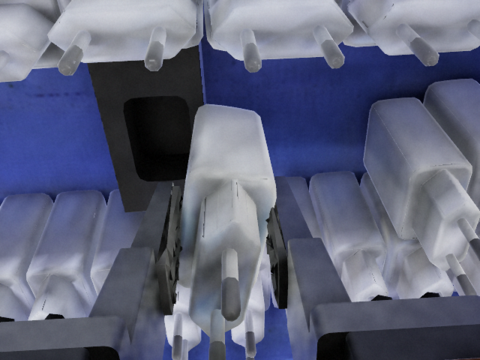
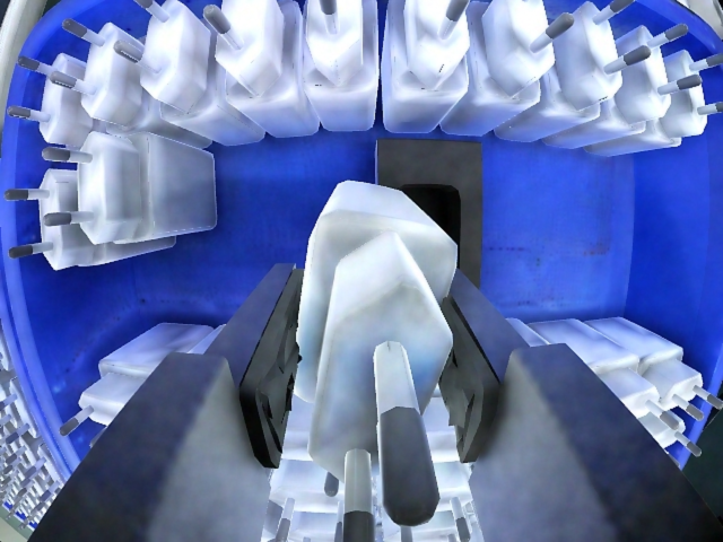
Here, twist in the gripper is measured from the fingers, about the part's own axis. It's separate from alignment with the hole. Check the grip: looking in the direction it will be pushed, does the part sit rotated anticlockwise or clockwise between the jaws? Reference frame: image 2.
It sits rotated clockwise between the jaws.
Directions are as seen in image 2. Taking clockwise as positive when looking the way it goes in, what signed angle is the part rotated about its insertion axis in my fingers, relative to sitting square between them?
12°
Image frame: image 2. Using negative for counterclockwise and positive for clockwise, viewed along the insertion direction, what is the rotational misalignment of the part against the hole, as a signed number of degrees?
+12°
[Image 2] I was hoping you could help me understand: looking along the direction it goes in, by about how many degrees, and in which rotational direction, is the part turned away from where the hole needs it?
12° clockwise
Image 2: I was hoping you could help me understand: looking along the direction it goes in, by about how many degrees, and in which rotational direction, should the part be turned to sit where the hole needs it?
12° counterclockwise
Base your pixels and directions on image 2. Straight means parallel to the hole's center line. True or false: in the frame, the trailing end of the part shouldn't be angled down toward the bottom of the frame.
True
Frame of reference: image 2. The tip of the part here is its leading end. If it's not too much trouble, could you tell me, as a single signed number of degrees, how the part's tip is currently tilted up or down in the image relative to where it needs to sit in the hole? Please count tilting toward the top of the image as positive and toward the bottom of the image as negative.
+10°
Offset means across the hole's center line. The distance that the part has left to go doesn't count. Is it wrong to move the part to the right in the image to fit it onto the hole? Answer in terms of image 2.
No
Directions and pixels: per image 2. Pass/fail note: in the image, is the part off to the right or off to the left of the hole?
Off to the left
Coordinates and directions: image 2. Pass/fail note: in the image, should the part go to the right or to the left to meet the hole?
To the right
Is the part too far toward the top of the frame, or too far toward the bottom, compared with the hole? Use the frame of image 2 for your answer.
Too far toward the bottom
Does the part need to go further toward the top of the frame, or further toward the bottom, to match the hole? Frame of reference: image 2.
Further toward the top
